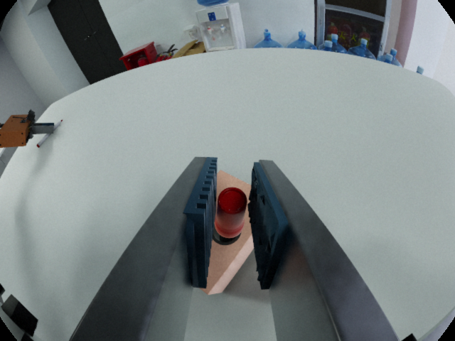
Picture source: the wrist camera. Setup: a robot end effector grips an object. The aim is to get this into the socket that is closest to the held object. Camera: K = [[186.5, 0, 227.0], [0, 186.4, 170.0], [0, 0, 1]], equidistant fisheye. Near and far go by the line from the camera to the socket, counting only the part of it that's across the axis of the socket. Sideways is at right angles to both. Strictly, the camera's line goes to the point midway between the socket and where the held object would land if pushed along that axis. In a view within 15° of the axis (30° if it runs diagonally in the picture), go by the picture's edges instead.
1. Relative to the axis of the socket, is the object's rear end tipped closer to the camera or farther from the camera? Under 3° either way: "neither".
closer
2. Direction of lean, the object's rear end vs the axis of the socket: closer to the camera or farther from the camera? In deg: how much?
closer, 9°
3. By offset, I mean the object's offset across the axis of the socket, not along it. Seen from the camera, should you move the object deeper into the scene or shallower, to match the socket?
Deeper
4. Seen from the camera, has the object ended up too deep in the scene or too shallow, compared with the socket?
Too shallow
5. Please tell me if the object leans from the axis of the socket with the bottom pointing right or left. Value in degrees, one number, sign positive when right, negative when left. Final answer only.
-9
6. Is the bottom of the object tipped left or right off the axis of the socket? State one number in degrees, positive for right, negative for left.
-9
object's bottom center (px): [229, 224]
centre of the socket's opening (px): [225, 229]
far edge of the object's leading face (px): [222, 212]
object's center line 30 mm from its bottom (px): [232, 202]
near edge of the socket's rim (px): [232, 240]
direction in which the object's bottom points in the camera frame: [-0.03, 0.52, 0.85]
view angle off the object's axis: 15°
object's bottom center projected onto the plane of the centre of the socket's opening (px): [234, 234]
